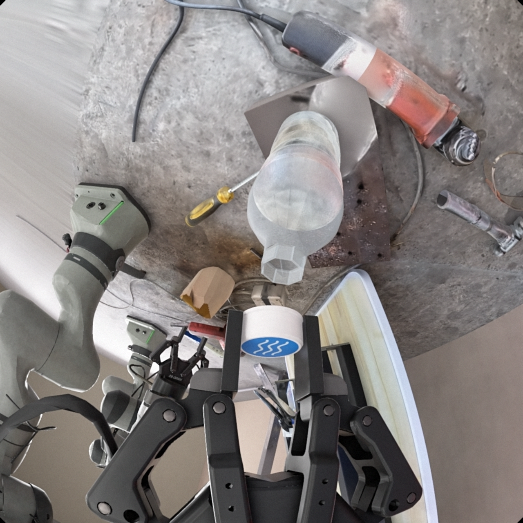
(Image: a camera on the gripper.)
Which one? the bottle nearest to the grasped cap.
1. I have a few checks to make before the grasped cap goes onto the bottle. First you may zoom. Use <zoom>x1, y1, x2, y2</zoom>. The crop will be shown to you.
<zoom>210, 240, 360, 390</zoom>
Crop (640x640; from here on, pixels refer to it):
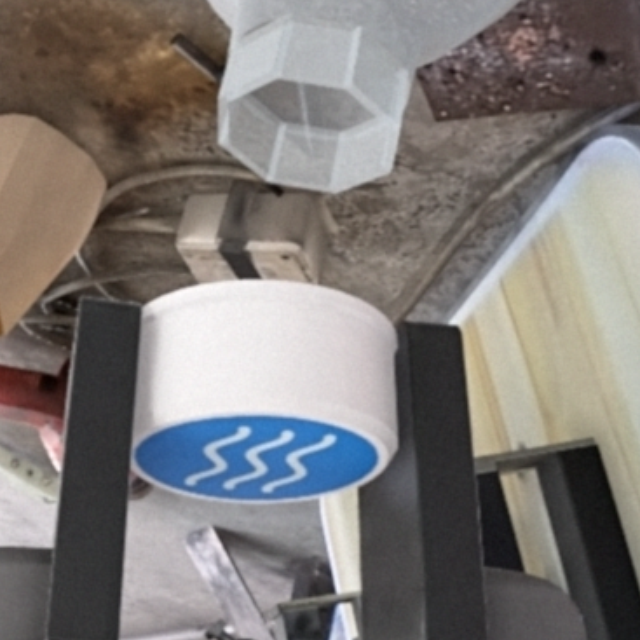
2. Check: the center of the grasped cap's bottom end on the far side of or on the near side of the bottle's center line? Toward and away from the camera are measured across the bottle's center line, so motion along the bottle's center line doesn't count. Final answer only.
Near side
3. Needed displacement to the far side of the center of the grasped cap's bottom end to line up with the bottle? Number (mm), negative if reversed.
3
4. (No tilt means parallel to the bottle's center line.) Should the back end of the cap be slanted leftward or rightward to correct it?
It should be slanted leftward.
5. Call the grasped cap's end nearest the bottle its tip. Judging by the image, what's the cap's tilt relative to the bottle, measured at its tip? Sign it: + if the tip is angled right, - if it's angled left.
-11°
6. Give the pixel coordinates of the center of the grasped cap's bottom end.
[258, 349]
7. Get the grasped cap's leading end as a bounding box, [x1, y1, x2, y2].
[121, 280, 397, 404]
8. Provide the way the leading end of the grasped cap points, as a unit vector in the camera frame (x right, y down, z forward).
[0.03, -0.76, 0.65]
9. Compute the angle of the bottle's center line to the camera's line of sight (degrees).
52°
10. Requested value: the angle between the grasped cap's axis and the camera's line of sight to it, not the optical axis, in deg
63°
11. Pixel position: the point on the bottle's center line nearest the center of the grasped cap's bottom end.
[258, 361]
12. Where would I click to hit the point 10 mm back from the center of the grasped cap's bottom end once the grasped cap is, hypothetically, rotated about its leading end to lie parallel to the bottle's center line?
[241, 427]
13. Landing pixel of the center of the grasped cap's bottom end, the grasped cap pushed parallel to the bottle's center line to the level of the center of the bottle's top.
[307, 120]
